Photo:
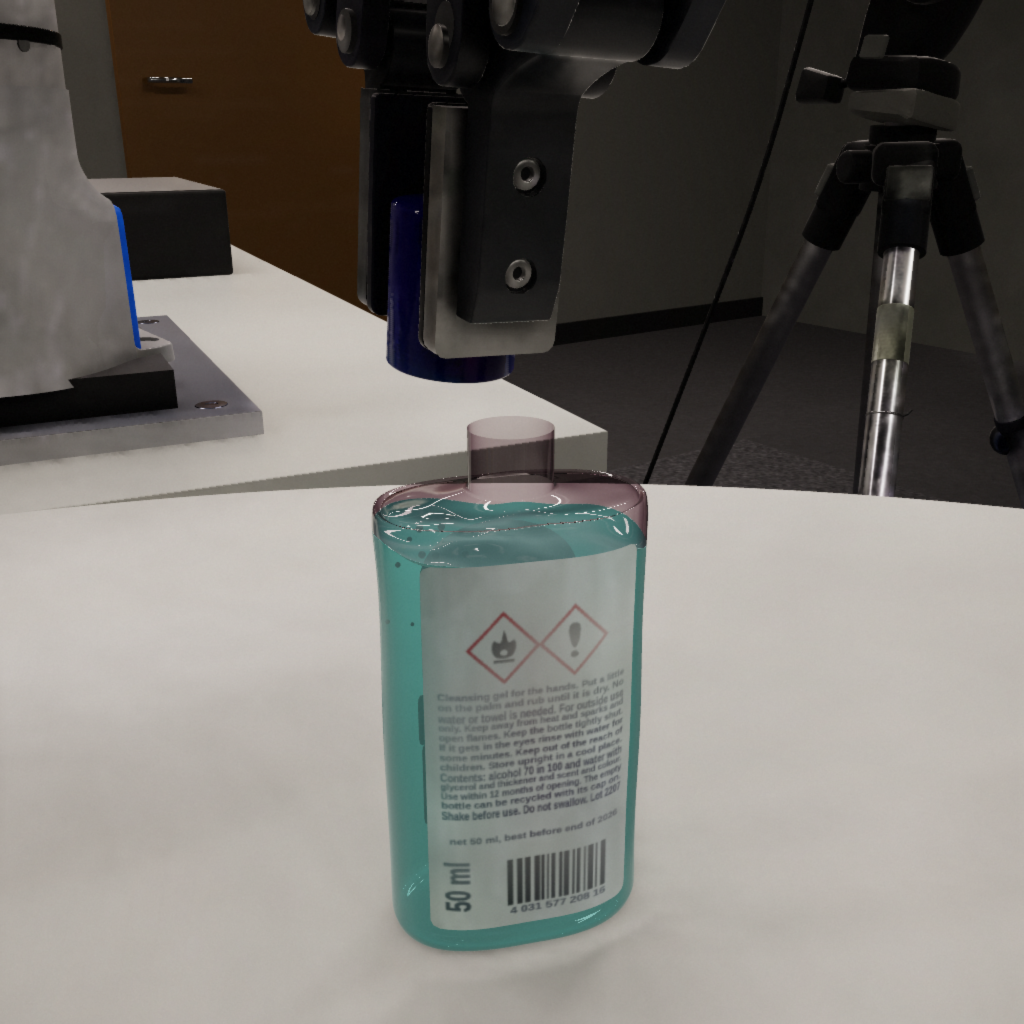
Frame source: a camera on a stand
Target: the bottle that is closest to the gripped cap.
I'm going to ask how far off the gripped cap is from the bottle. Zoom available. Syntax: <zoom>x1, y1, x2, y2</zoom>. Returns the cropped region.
<zoom>210, 240, 680, 710</zoom>
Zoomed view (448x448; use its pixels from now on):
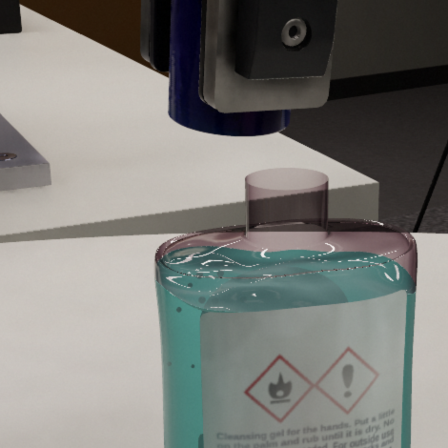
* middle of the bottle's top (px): [288, 234]
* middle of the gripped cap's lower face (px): [228, 117]
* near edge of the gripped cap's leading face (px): [227, 136]
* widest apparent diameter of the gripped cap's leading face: 122 px
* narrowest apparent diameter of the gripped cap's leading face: 36 px
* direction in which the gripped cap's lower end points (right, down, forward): [-0.10, 0.90, 0.42]
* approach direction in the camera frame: [0.01, 0.94, 0.34]
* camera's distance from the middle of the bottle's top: 18.4 cm
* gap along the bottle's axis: 20.3 mm
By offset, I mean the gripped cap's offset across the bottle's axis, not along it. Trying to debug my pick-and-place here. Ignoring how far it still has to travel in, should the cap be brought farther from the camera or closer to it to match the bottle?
Closer
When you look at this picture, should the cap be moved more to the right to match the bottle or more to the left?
right
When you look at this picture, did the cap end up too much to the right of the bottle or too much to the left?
left
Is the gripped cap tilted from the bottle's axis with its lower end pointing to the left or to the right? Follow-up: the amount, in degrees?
5.8° left
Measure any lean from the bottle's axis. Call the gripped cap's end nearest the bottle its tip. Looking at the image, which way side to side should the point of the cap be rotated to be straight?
Right
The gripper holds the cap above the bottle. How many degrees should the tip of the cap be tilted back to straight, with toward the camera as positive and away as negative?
+4.9°
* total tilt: 7.5°
